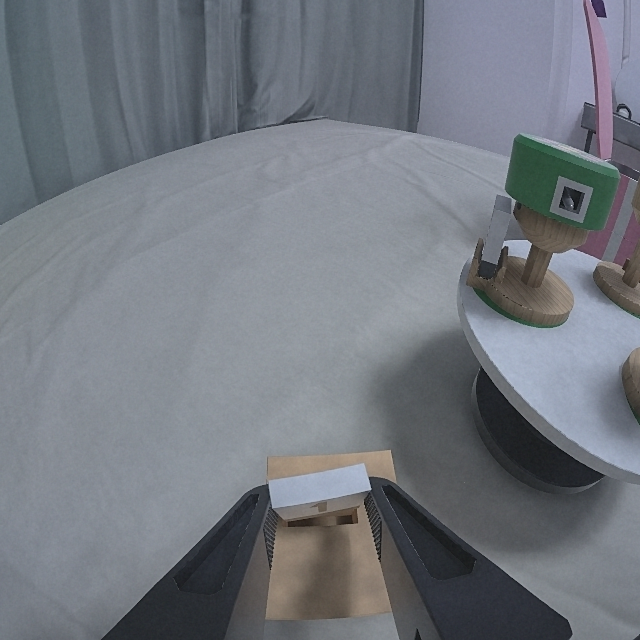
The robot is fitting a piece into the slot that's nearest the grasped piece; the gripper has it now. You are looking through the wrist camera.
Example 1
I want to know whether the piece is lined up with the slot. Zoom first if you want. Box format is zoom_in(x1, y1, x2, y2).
zoom_in(250, 420, 390, 560)
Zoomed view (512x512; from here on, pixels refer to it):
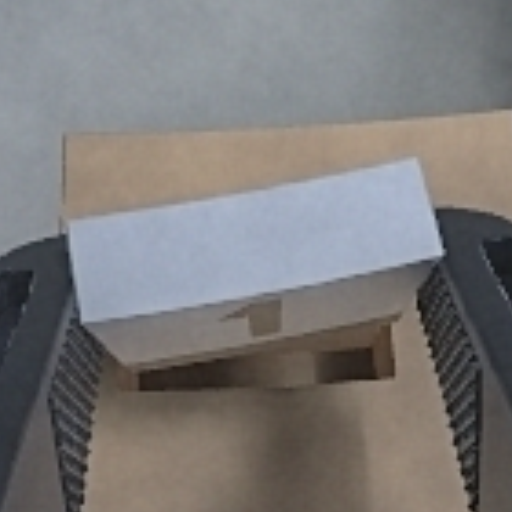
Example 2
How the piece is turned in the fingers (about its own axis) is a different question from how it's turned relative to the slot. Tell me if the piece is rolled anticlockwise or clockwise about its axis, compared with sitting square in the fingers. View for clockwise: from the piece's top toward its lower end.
Anticlockwise
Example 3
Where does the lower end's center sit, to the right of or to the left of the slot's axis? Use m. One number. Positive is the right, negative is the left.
0.000
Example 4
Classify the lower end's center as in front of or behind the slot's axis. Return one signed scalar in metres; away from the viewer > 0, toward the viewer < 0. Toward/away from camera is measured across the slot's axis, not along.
0.002
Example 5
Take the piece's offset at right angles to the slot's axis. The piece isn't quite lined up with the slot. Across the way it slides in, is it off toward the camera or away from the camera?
away
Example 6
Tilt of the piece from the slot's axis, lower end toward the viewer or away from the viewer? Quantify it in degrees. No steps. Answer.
Away, 9 degrees
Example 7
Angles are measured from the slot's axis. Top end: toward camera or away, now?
toward
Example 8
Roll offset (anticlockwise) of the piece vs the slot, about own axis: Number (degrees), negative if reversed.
8
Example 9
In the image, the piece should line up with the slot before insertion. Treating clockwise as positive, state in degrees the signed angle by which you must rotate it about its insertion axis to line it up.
+8°
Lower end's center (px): (257, 313)
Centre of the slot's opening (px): (255, 344)
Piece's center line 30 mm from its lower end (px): (254, 255)
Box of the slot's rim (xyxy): [117, 292, 396, 391]
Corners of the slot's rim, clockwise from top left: (118, 305), (387, 292), (396, 378), (117, 391)
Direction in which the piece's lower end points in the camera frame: [0.01, 0.65, 0.76]
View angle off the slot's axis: 16 degrees
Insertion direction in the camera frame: [0.01, 0.76, 0.65]
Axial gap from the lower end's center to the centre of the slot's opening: 0.006 m
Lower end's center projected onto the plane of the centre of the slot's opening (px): (258, 330)
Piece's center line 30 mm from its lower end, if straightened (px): (253, 197)
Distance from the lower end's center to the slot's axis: 0.002 m
